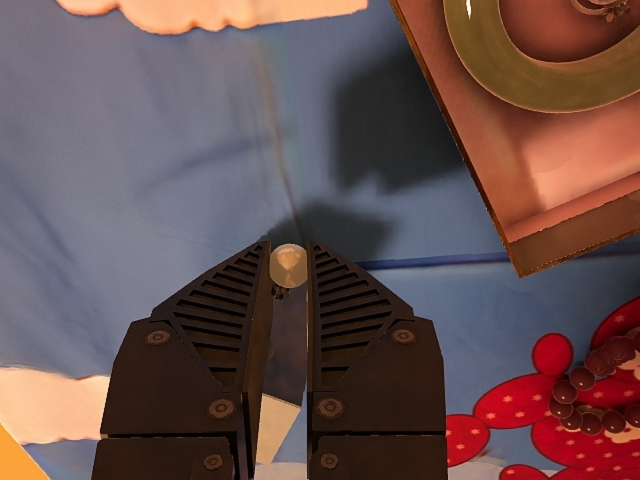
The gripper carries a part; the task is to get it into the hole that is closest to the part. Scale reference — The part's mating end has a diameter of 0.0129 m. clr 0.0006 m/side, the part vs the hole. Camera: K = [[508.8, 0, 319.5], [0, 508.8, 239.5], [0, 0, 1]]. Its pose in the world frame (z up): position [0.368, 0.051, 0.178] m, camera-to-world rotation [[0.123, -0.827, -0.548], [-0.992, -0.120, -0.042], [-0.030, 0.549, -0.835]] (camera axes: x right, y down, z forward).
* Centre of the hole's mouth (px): (254, 346)
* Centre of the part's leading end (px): (276, 298)
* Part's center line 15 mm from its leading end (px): (289, 265)
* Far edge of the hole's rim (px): (260, 332)
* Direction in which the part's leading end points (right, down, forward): [-0.33, 0.74, 0.59]
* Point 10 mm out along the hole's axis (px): (263, 326)
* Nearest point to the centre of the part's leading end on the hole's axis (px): (271, 305)
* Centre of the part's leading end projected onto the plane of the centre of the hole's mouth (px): (258, 338)

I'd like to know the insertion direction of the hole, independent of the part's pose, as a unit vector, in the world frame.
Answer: [-0.97, 0.24, 0.00]

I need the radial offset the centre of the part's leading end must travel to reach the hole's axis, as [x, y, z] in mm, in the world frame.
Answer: [0.2, 1.0, 3.9]

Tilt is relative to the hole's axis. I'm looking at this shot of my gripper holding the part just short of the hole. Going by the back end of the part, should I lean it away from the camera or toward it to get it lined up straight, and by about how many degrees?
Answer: Away from the camera, 5°

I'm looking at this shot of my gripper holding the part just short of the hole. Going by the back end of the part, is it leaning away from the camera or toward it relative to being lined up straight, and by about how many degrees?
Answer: Toward the camera, 5°

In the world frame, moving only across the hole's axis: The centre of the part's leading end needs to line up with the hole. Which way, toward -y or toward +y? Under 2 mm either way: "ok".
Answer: ok

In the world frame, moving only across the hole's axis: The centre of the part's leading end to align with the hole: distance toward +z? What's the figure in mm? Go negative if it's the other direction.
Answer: 3.9

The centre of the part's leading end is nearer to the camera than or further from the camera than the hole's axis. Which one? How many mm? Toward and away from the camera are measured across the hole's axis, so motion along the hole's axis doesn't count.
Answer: 4.0 mm further
